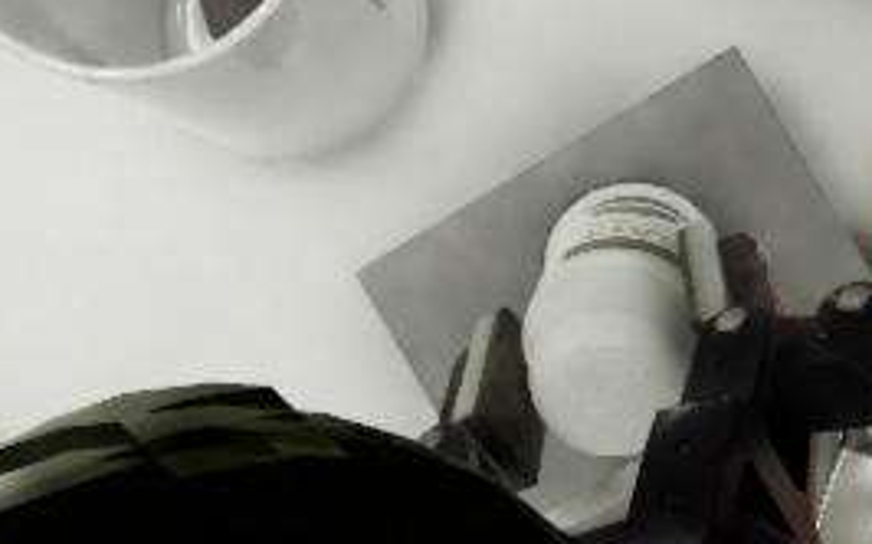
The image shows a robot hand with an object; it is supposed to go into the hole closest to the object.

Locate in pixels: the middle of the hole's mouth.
(631, 268)
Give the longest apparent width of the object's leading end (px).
180
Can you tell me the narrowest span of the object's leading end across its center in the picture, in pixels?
169
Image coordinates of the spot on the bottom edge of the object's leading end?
(636, 353)
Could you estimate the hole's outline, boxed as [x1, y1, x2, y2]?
[540, 178, 722, 359]
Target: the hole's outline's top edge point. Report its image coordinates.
(631, 177)
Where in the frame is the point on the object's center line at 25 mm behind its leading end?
(626, 305)
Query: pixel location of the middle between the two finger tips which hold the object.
(612, 300)
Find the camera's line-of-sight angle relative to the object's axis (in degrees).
19
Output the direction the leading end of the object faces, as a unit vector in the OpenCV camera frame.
[0.11, -0.33, 0.94]
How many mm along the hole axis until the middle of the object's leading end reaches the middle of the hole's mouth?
Unclear when looking along the axis: probably 6 to 31 mm. A side view would help.
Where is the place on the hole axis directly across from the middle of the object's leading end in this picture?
(631, 268)
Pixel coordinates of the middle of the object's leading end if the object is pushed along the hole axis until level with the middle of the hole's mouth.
(633, 271)
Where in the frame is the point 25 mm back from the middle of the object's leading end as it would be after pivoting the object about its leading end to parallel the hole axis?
(635, 269)
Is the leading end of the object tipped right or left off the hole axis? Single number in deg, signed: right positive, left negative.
5
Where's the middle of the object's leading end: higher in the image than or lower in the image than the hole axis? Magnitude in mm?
0.6 mm lower
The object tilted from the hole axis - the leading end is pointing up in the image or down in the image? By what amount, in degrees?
19° up
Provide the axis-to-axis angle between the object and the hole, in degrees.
19
